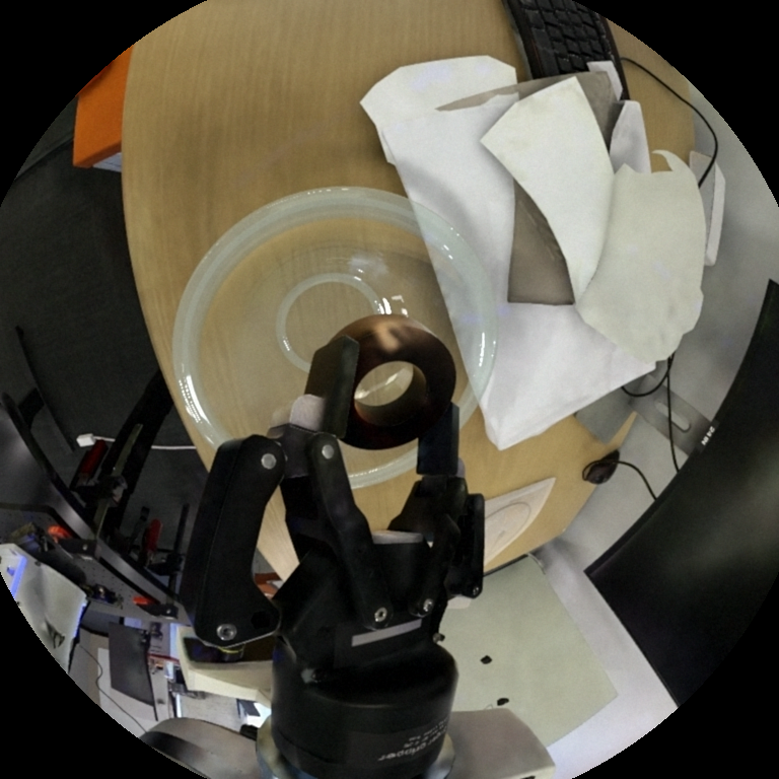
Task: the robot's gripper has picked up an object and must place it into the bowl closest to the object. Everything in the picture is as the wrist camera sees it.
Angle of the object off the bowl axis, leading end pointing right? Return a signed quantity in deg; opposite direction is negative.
-1

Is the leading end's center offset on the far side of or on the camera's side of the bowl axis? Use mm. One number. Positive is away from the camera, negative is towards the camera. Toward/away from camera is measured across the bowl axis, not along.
4.9

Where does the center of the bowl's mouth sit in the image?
[348, 376]

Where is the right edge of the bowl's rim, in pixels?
[486, 316]

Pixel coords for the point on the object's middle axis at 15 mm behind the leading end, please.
[389, 392]

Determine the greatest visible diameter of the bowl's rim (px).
303 px

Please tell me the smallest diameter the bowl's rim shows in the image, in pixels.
271 px

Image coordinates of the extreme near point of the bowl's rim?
[277, 223]

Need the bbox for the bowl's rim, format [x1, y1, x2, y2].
[188, 208, 486, 484]

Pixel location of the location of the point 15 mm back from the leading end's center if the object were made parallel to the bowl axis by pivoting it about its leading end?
[388, 392]
